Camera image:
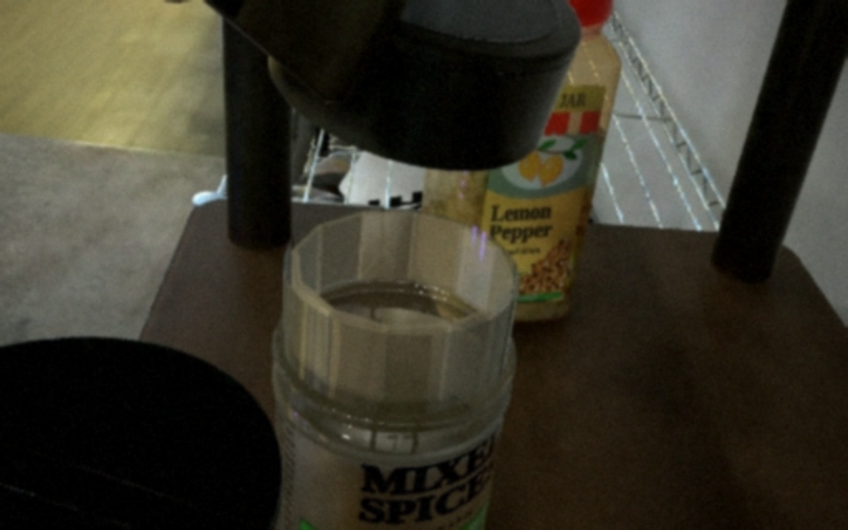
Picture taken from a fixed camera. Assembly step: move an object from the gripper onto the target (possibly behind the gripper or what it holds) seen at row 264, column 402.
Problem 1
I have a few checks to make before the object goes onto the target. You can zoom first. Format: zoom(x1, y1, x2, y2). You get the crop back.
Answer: zoom(110, 0, 620, 510)
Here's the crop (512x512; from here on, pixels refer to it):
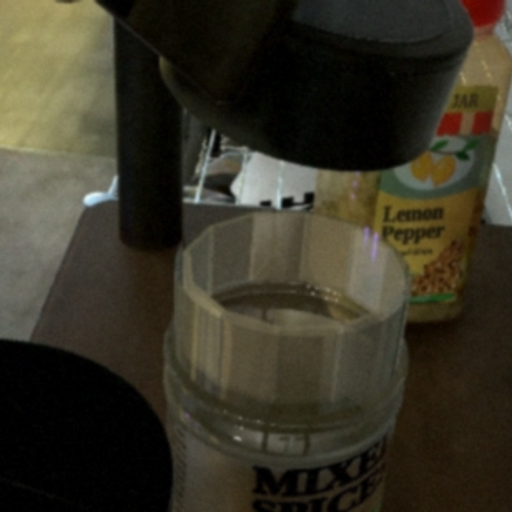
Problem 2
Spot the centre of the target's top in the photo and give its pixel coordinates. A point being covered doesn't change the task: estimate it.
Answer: [294, 265]
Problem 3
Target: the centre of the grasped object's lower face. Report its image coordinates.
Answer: [300, 90]
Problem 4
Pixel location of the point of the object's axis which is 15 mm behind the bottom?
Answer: [321, 18]
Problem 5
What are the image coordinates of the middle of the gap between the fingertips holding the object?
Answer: [357, 18]
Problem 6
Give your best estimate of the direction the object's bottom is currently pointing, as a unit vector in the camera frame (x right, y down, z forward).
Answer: [-0.27, 0.76, 0.60]
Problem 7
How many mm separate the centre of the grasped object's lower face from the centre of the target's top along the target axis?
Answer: 39 mm
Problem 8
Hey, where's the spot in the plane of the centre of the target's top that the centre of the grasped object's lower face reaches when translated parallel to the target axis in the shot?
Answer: [285, 264]
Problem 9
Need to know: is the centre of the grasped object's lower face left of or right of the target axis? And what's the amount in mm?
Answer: Left, 2 mm
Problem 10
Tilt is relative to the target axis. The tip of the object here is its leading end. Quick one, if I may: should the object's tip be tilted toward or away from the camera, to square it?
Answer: Toward
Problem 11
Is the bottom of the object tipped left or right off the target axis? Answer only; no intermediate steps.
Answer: Left
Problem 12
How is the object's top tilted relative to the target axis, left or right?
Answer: Right
